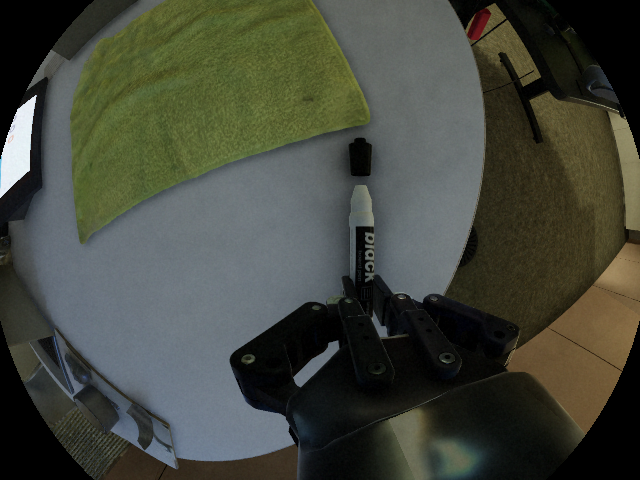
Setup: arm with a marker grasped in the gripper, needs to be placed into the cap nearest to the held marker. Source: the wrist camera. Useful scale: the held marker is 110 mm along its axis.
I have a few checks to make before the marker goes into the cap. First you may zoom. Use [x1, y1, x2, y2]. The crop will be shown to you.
[290, 120, 420, 250]
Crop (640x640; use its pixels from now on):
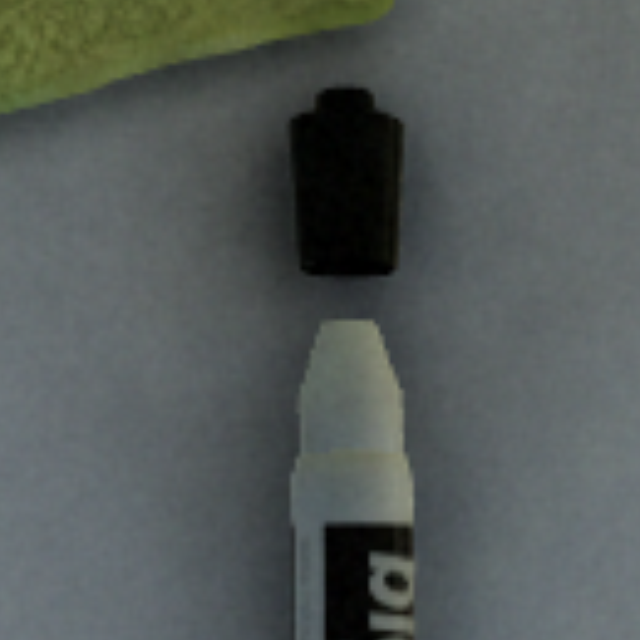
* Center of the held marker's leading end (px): [348, 325]
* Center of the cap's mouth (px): [347, 268]
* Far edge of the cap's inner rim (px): [347, 276]
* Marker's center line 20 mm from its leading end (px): [351, 465]
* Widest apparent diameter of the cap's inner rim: 98 px
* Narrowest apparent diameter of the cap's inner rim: 17 px
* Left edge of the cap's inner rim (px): [298, 267]
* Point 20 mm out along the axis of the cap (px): [347, 400]
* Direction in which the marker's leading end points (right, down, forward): [-0.01, -1.00, -0.02]
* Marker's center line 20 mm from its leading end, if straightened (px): [346, 465]
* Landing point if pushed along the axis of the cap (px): [347, 258]
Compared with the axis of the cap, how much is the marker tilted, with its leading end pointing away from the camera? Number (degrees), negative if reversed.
5
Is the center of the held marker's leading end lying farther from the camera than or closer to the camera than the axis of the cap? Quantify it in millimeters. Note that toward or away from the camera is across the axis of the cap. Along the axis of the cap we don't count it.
Hard to tell from this view: probably between 23.0 mm closer and 5.0 mm closer. I'd look again from closer, or from another side.
